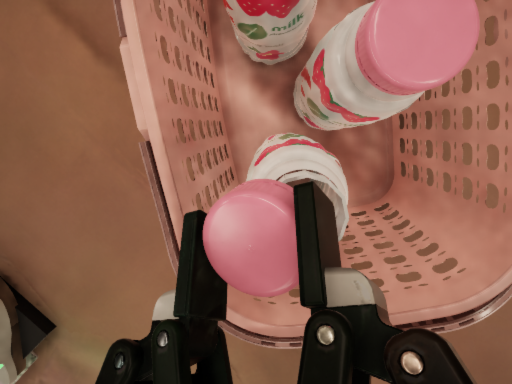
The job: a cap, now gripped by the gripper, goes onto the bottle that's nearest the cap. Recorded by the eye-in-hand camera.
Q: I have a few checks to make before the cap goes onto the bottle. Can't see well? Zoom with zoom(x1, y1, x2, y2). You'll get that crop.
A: zoom(60, 84, 360, 384)
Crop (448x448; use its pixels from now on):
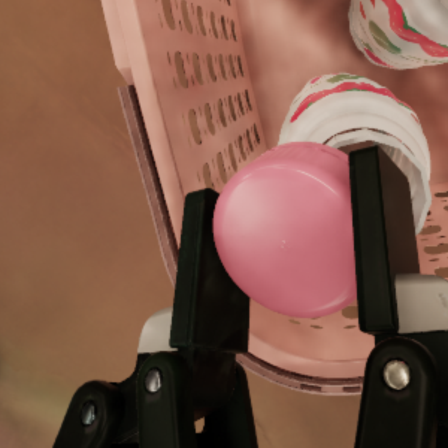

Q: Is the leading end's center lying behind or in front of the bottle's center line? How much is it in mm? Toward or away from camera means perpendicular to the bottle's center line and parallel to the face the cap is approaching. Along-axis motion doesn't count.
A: 0.7 mm behind

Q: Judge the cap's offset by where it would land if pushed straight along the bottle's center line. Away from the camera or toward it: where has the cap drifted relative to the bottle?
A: Away from it

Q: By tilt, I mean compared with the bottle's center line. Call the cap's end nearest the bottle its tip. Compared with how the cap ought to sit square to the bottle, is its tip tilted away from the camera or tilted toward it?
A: Toward it

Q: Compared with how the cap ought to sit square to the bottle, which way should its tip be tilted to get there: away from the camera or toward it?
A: Away from the camera

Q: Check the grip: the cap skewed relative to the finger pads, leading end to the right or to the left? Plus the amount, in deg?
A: 0°

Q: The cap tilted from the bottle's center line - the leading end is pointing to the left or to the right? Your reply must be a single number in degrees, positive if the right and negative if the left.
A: 19
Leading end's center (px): (309, 217)
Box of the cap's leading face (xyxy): [239, 141, 387, 287]
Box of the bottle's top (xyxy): [303, 135, 431, 258]
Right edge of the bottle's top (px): (431, 189)
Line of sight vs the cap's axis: 31°
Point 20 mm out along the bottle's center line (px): (374, 220)
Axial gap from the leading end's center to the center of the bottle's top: 8.6 mm
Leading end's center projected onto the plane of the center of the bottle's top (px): (310, 208)
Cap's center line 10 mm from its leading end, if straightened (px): (308, 229)
